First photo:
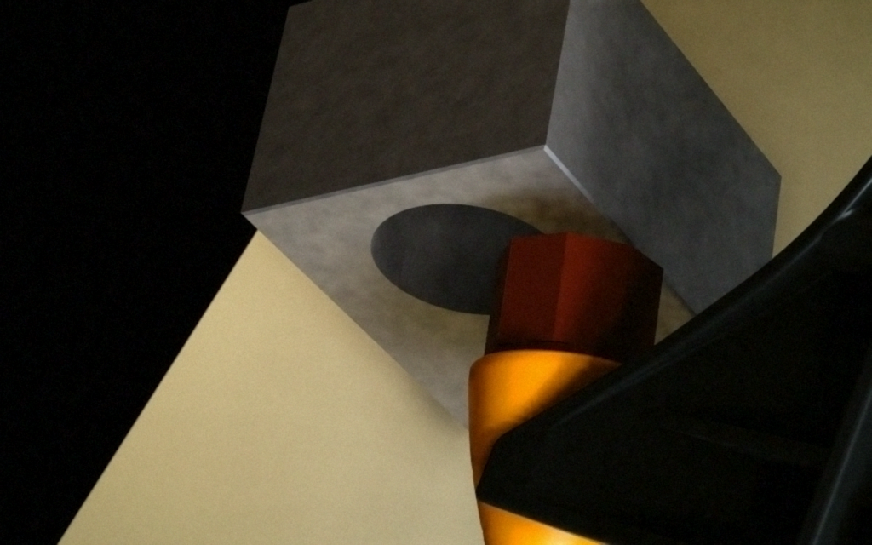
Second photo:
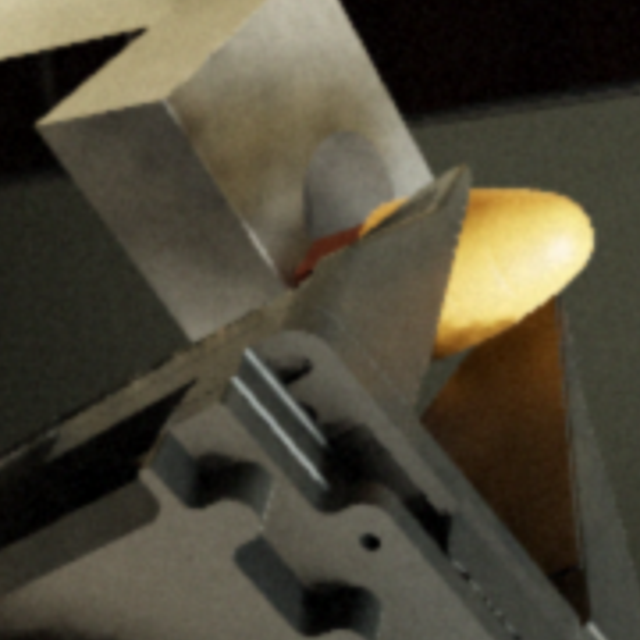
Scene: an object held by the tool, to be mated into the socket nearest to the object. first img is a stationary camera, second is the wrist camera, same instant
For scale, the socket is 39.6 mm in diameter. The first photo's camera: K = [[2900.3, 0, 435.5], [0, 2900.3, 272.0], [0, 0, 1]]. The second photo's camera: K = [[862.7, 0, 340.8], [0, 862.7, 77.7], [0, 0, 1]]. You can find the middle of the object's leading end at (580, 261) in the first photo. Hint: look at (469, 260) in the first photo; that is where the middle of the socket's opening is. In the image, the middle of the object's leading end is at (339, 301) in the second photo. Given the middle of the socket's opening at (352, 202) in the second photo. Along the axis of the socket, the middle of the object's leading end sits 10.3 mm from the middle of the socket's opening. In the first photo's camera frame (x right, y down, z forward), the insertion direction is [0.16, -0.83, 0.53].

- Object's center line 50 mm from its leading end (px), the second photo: (505, 249)

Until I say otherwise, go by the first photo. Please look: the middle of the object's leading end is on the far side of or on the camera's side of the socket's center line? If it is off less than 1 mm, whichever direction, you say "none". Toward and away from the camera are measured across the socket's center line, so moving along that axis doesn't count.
Camera's side

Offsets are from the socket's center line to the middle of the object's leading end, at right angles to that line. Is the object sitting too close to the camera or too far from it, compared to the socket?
Too close
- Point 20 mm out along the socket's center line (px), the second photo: (411, 197)
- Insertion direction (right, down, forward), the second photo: [-0.77, 0.15, 0.63]

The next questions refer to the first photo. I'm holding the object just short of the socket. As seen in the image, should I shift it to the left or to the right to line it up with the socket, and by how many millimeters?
To the left, 21.3 mm

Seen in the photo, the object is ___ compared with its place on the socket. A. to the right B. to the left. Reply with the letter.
A

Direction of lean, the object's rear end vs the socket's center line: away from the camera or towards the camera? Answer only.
Away

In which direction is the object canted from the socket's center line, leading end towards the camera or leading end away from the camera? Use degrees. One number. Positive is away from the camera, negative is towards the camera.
-13.7

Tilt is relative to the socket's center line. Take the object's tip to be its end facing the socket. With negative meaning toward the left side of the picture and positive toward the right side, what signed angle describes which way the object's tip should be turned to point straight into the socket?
+2.2°
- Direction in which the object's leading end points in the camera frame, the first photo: [0.13, -0.94, 0.31]
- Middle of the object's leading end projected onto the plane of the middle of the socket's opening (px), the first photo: (587, 216)
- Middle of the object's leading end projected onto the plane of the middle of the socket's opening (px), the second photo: (308, 300)

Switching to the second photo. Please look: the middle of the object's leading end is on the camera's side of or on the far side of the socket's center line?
Camera's side
